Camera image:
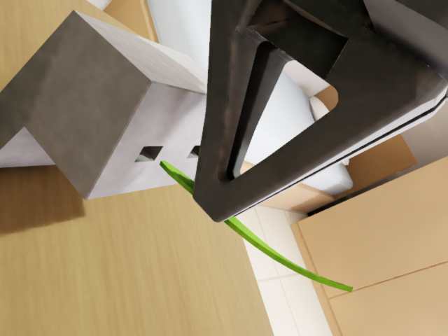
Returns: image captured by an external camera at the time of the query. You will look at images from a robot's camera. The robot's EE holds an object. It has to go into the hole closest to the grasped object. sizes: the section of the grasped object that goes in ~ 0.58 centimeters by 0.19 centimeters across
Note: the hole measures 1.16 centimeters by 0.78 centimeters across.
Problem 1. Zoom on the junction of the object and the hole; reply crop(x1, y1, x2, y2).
crop(120, 120, 220, 220)
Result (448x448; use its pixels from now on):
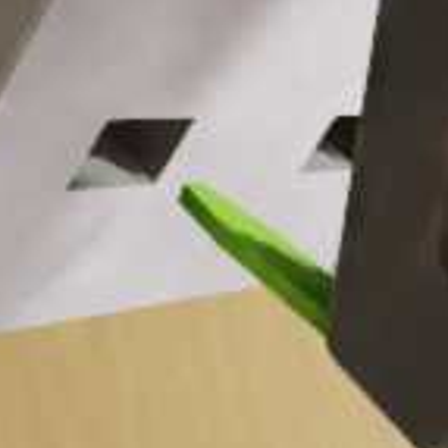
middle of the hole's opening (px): (132, 153)
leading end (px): (187, 190)
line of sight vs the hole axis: 61°
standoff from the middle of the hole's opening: 3.7 mm
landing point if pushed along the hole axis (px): (162, 164)

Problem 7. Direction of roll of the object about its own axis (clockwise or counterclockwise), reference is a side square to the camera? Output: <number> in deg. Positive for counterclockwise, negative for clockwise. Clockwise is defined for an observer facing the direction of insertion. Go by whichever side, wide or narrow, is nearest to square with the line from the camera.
28

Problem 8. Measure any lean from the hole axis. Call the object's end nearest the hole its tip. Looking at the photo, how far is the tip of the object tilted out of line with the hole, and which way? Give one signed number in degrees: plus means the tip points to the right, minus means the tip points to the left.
-6°

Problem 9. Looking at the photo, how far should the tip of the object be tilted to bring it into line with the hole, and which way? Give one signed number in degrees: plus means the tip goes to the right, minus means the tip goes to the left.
6°

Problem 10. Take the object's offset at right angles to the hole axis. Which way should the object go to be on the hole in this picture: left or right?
left

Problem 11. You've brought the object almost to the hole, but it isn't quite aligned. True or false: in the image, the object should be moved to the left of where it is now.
True

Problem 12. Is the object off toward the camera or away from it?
away

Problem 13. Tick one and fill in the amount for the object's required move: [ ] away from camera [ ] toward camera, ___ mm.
Toward camera, 5.2 mm
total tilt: 7°
